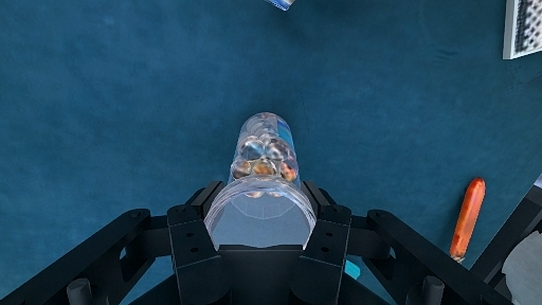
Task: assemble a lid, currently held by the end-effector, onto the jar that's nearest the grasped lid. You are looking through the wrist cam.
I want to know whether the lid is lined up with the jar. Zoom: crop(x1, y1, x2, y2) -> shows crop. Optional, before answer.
crop(160, 115, 350, 305)
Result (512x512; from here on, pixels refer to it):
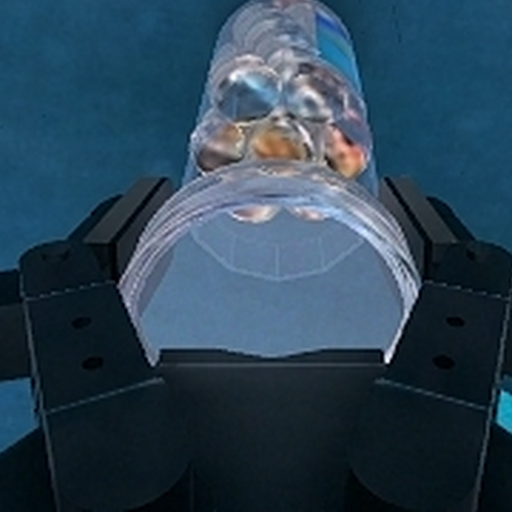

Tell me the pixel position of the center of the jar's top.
(281, 198)

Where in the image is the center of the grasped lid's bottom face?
(273, 293)

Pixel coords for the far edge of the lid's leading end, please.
(276, 415)

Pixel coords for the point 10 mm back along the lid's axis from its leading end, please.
(273, 322)

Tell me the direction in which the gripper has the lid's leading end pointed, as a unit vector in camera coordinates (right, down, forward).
[-0.05, -0.23, 0.97]

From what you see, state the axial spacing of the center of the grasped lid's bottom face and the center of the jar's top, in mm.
34.2

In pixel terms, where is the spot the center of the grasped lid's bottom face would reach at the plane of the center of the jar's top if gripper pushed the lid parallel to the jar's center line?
(272, 200)

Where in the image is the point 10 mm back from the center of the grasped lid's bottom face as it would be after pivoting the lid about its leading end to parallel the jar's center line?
(273, 329)

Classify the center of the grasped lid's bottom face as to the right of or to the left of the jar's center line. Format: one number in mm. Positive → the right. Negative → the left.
-2.1

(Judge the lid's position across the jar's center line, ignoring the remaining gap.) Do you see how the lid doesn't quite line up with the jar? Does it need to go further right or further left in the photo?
It needs to go further right.

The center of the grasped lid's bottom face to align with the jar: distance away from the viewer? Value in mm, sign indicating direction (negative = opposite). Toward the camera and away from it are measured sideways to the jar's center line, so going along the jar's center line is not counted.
-0.7

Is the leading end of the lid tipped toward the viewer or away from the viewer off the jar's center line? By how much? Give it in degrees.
8° away

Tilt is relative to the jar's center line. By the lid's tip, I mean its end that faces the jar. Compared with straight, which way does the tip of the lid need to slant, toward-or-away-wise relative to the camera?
Toward the camera
